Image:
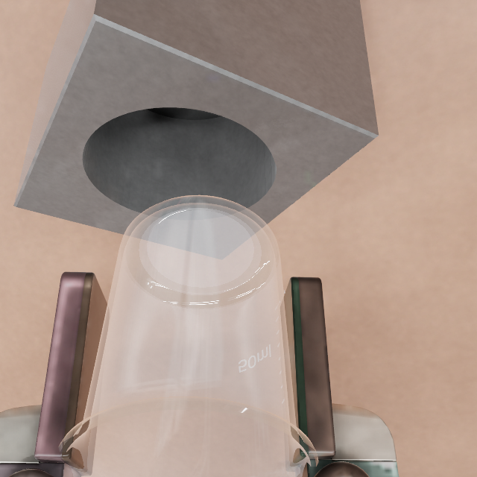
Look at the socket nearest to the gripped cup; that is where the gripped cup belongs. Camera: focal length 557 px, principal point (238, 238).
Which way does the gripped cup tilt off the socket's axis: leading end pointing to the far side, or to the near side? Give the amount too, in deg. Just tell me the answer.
19° to the far side
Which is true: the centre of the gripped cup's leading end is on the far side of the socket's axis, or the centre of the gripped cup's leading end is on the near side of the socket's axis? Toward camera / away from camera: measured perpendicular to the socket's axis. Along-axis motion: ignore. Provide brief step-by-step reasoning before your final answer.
Leading end at (200, 250), socket at (180, 172)
Gap along the axis ≈ 11.4 mm
Pushed straight in, it lands at (202, 214)
Its miss has a component of 40.8 px to the far side
Scale that way ≈ 2.0 px/mm
Offset = 40.8 / 2.0 = 20.4 mm
Answer: Far side
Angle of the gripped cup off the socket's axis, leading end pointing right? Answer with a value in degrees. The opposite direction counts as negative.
1
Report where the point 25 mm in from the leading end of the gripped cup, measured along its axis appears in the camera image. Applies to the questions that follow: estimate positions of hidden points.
(196, 321)
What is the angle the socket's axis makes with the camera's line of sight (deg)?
55
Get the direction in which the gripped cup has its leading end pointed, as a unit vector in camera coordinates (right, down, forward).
[-0.01, -0.68, 0.73]
